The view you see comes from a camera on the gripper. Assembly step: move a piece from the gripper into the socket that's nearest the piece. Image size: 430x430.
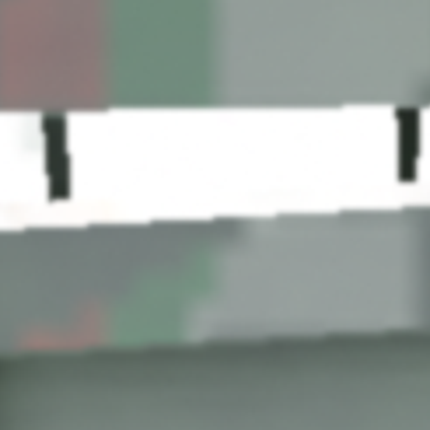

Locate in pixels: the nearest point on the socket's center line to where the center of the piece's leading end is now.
(282, 122)

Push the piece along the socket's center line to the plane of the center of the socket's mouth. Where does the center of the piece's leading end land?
(224, 89)

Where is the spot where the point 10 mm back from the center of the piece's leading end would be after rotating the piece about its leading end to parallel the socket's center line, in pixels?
(227, 167)

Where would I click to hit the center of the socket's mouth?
(280, 101)

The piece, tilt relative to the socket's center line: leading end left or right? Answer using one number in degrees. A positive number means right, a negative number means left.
-1

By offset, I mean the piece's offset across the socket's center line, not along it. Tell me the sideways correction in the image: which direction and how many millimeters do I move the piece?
Right, 9.2 mm

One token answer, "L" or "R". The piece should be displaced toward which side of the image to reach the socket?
R

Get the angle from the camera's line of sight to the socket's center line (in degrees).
59°

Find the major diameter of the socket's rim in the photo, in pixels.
69 px

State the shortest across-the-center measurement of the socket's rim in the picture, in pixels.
37 px

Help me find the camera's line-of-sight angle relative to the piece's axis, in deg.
51°

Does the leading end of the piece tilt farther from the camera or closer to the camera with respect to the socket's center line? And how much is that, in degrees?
farther, 8°

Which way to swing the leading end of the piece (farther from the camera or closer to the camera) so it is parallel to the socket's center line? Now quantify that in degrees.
closer, 8°

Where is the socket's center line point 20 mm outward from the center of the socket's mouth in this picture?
(287, 210)

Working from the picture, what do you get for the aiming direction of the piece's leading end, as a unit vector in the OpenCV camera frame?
[-0.07, -0.90, 0.42]

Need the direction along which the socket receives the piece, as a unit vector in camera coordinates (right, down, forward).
[-0.06, -0.95, 0.29]

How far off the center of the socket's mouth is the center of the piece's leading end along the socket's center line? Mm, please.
4.1 mm

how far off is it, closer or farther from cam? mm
closer, 4.3 mm

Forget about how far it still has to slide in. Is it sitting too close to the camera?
Yes

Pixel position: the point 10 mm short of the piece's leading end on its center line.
(227, 163)

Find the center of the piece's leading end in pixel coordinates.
(225, 112)
